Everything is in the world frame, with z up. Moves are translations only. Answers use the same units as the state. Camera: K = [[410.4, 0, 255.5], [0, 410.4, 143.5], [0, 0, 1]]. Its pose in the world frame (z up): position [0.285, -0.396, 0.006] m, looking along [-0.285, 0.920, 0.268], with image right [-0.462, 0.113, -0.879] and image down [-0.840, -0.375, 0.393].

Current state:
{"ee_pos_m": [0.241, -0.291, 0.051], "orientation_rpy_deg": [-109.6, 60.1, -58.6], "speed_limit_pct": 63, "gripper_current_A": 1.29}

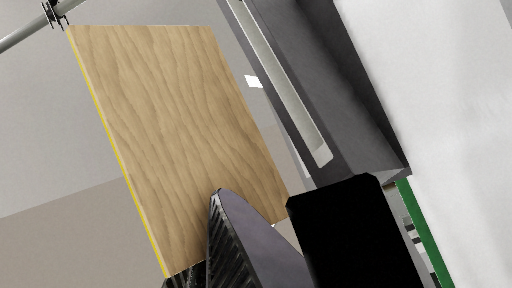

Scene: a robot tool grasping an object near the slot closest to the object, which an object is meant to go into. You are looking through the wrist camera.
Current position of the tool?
[0.241, -0.291, 0.051]

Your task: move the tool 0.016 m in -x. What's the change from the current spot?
[-0.016, 0.000, 0.000]

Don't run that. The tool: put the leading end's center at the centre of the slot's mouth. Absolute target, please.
[0.253, -0.279, 0.038]
